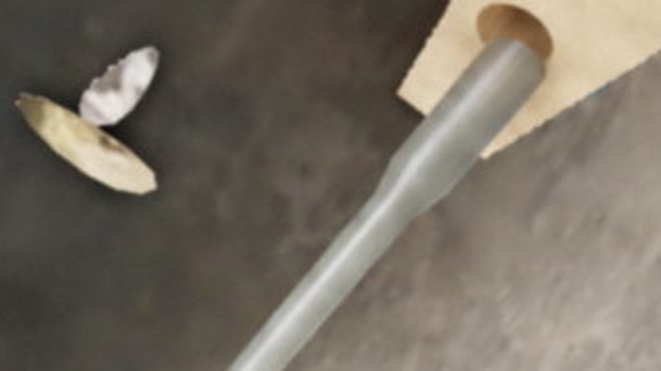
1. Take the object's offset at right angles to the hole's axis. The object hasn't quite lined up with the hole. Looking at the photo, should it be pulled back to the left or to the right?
It should be pulled back to the left.
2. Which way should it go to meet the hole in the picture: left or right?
Left
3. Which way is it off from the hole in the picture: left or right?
Right
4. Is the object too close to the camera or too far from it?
Too far
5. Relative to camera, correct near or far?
Near
